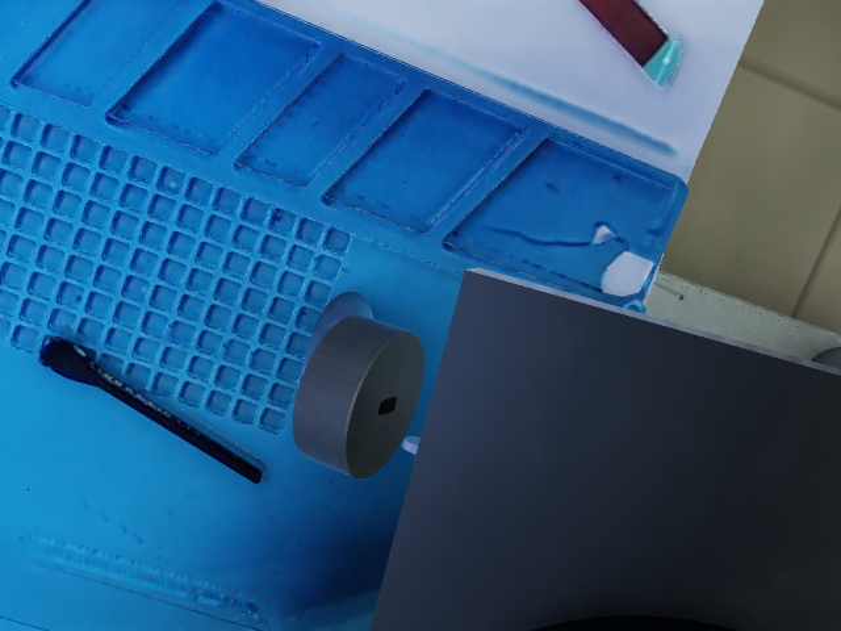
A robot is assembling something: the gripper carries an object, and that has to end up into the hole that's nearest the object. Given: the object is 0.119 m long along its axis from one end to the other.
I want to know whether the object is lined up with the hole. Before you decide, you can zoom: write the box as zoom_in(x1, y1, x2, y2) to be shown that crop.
zoom_in(310, 360, 450, 500)
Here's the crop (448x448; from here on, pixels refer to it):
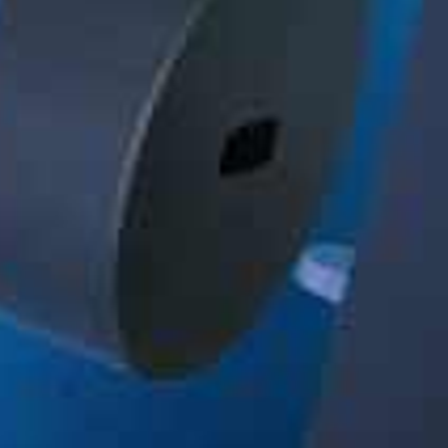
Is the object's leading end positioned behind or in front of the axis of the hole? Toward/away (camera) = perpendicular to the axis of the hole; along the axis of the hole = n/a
In front
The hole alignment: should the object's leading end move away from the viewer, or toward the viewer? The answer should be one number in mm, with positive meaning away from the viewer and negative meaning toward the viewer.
8.0
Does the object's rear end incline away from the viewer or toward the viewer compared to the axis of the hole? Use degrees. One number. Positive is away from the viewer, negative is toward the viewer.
1
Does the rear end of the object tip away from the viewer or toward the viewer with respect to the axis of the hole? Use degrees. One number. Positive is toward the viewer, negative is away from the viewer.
-1
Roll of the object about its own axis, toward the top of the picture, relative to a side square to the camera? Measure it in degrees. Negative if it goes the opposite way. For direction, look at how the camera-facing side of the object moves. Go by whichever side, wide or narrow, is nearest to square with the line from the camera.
-18
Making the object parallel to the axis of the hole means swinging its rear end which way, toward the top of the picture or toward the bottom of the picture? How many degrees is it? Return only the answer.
Down, 1°
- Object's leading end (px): [307, 259]
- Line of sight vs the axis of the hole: 67°
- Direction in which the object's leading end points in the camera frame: [-0.89, -0.28, 0.37]
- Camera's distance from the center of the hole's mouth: 20.3 cm
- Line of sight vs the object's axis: 70°
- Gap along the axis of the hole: 10.6 mm
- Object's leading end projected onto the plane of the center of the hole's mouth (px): [179, 209]
